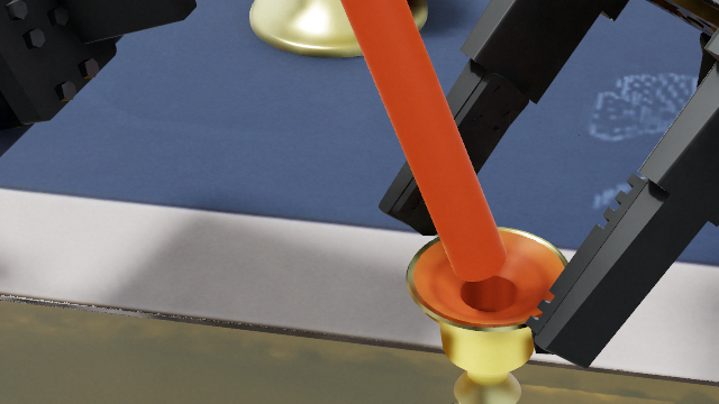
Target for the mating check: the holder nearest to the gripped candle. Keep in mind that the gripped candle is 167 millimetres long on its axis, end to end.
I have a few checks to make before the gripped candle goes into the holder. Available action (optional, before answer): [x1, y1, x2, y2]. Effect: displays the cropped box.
[240, 74, 570, 404]
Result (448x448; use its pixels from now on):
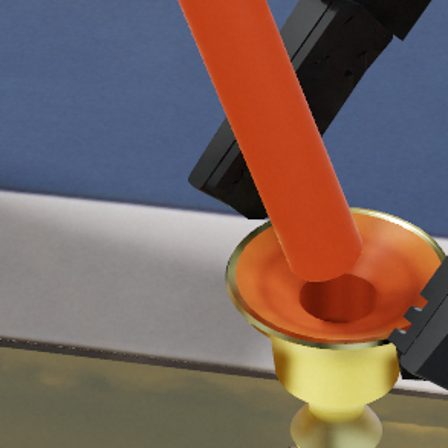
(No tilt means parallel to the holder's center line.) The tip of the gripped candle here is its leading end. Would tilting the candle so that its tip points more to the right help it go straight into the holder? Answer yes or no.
no
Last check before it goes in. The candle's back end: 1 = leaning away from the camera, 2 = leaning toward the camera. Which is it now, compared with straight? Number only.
1
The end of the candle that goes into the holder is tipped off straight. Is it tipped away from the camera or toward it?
toward
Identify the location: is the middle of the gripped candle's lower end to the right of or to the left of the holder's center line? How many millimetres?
left, 1.7 mm
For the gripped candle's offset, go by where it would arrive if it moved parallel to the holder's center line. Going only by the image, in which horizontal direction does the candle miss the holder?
Leftward
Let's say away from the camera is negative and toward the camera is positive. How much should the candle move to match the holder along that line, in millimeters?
-3.5 mm
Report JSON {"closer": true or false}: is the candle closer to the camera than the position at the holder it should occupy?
{"closer": true}
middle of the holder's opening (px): [339, 272]
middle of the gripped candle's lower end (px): [328, 259]
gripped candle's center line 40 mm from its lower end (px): [239, 41]
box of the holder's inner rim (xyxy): [239, 213, 439, 336]
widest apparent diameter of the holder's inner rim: 200 px
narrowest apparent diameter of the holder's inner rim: 122 px
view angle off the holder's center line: 52°
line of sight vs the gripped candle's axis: 56°
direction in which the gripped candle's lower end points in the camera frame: [0.36, 0.79, 0.49]
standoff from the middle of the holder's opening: 5.0 mm
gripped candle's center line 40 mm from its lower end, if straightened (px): [332, 33]
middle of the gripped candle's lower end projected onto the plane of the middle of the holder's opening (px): [328, 286]
